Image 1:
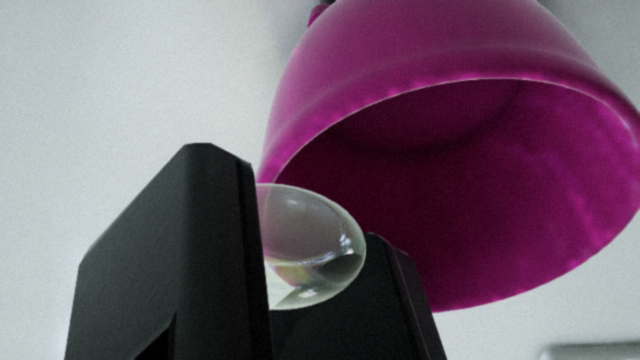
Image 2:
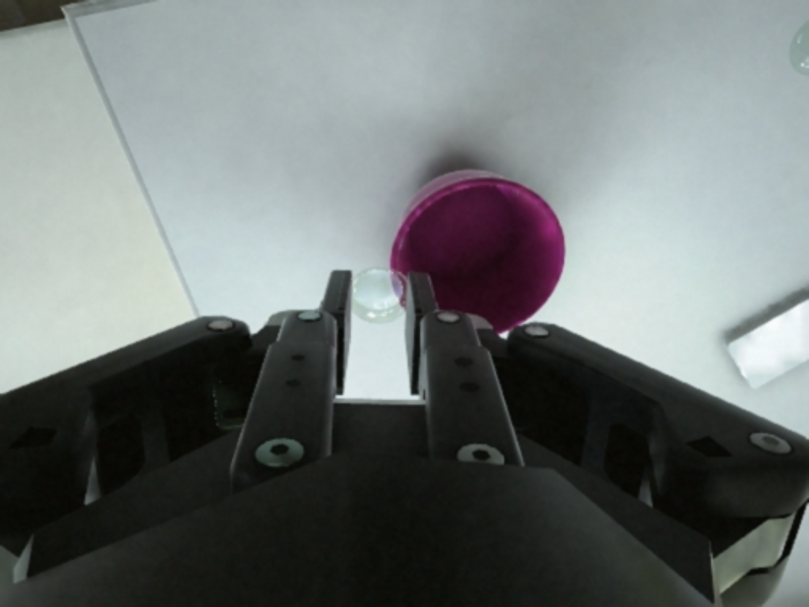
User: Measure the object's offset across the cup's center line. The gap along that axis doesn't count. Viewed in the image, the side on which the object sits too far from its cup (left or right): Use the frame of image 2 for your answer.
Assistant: Left

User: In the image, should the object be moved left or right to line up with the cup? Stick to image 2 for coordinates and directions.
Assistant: Right

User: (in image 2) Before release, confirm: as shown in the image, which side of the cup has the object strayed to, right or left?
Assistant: Left

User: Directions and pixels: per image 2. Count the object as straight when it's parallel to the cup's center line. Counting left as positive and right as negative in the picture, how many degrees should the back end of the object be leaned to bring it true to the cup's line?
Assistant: -5°

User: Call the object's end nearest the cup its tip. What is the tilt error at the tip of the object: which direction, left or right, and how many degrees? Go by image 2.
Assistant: Right, 5°

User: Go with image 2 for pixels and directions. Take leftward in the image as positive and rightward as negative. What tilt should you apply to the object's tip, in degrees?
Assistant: 5°

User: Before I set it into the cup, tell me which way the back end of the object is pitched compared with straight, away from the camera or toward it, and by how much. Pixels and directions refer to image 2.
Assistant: Away from the camera by 4°

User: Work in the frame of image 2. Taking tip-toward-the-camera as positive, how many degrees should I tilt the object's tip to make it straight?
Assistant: -4 degrees

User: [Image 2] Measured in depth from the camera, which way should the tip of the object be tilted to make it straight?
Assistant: Away from the camera

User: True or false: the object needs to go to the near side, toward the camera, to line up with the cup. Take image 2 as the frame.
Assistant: False

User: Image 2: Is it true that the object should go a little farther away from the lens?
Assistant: Yes
